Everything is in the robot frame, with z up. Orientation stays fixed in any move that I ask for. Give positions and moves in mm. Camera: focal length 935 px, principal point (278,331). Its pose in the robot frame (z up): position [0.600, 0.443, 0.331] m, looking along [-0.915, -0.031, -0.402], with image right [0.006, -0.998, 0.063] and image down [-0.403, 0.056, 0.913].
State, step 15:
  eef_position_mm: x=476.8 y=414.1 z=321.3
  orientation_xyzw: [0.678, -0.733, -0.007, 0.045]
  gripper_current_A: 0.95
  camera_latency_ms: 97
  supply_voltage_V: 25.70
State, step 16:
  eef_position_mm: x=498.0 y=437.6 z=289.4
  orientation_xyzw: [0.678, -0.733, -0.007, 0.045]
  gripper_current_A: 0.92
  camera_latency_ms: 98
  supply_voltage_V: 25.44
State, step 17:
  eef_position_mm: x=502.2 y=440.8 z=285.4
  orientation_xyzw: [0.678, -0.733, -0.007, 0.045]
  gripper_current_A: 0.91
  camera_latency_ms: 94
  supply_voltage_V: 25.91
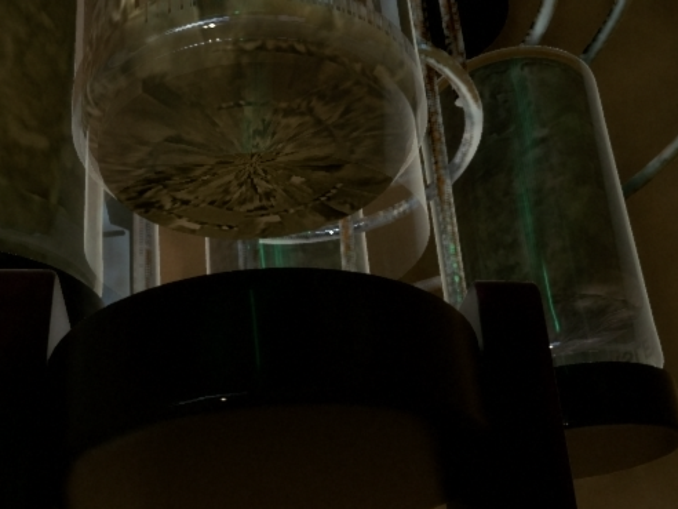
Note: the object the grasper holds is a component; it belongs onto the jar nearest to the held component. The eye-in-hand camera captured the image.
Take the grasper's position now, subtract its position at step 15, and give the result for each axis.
x=25.4 y=26.7 z=-35.9
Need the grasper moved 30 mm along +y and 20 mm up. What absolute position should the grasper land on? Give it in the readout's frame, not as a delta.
x=502.2 y=470.8 z=305.4
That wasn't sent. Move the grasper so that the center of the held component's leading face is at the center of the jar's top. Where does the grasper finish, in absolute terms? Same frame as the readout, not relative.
x=500.1 y=440.6 z=257.2
